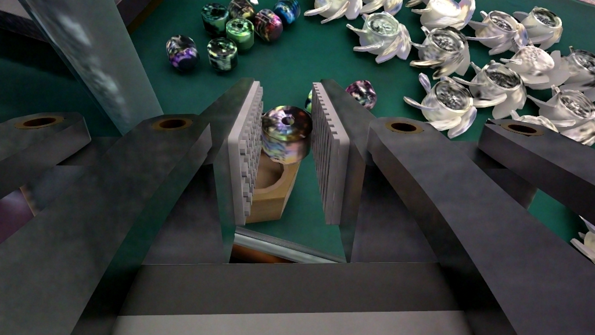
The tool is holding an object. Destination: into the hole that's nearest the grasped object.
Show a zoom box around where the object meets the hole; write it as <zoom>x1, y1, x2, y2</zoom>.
<zoom>200, 50, 410, 260</zoom>
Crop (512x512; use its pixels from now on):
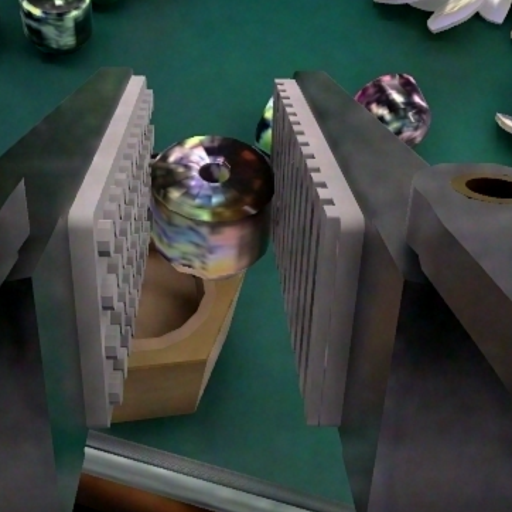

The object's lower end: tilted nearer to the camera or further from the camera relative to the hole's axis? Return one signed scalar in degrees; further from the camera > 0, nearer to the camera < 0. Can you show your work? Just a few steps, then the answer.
Lower end at (210, 251)
10 mm back along its center line: (212, 206)
If it were straight, that would be at (216, 217)
The difference has a component of 11.5 px further from the camera
At about 5.51 px/mm, that's 11.5 / 5.51 = 2.1 mm
Its top leans asin(2.1 / 10) = 12° that way, so its lower end points nearer to the camera
=> -12

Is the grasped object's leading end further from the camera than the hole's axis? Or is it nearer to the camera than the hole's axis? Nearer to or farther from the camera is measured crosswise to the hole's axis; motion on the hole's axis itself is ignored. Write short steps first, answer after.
Lower end at (210, 251), hole at (139, 278)
Gap along the axis ≈ 20.3 mm
Pushed straight in, it lands at (199, 306)
Its miss has a component of 21.7 px nearer to the camera
Scale that way ≈ 4.71 px/mm
Offset = 21.7 / 4.71 = 4.6 mm
=> Nearer
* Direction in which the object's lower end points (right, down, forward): [-0.06, 0.65, 0.76]
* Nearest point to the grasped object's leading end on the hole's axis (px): (140, 219)
